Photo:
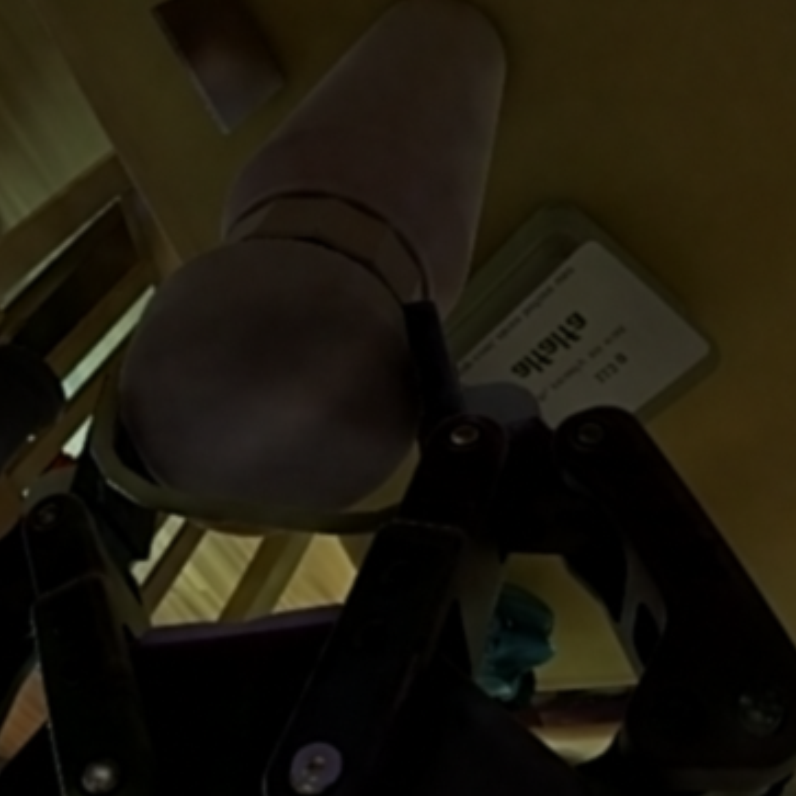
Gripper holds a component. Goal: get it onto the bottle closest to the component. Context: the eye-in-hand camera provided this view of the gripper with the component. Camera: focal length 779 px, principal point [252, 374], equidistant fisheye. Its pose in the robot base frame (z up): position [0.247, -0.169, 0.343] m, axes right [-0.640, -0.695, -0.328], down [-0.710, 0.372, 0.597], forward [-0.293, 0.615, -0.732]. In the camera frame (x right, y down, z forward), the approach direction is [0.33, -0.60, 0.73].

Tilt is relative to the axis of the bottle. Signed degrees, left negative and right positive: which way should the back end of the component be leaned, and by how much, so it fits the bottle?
-13°
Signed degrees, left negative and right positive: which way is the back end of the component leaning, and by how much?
+13°
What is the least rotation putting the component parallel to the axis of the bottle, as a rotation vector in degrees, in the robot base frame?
[-14, 7, 0]
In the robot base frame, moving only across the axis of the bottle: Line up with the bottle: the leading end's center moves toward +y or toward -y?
+y
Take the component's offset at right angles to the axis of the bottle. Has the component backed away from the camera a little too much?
No
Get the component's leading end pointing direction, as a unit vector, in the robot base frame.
[0.13, 0.25, -0.96]
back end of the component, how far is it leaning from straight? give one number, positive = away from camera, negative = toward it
-10°
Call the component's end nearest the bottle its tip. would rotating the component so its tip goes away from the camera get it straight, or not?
no
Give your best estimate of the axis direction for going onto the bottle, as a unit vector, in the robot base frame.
[0.00, 0.00, -1.00]
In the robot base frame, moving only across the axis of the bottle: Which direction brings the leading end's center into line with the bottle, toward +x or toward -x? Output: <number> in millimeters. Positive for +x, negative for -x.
-3
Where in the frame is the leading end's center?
[273, 366]
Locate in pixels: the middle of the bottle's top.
[300, 330]
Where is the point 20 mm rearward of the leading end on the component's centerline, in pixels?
[269, 426]
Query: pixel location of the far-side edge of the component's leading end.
[228, 465]
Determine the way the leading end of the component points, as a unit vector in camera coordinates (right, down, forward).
[0.06, -0.57, 0.82]
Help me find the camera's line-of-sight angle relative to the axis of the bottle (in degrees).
38°
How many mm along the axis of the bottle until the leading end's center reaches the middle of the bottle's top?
20 mm
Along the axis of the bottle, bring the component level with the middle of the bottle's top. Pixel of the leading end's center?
[300, 314]
